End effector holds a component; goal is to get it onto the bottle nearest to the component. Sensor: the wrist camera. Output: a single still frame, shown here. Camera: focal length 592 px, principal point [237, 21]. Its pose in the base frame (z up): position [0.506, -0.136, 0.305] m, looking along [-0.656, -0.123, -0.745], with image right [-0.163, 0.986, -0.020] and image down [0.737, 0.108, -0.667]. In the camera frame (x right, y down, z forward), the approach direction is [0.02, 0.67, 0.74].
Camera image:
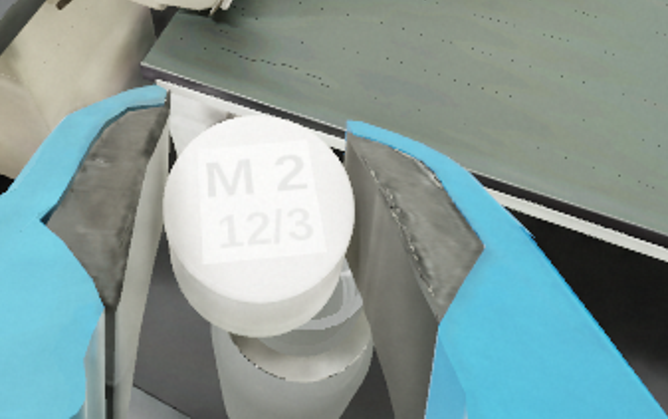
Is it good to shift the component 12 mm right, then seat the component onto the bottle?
Not yet. Tilt the component's upper end 3.4° away from the camera, pivoting on its bottom. Then make that move, and guide it straight on.
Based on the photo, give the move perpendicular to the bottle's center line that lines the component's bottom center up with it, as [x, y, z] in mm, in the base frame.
[-0.8, 11.5, 0.0]
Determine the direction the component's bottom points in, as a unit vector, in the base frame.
[-0.06, -0.02, -1.00]
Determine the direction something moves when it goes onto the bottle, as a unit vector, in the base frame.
[0.00, 0.00, -1.00]
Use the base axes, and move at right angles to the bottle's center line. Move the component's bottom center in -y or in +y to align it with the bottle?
+y
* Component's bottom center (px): [256, 241]
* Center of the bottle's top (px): [303, 252]
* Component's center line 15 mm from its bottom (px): [257, 219]
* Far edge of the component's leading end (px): [265, 162]
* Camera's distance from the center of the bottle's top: 15.7 cm
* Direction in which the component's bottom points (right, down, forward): [0.01, 0.62, 0.78]
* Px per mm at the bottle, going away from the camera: 4.1
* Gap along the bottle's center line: 4 mm
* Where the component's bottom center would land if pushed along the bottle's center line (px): [256, 248]
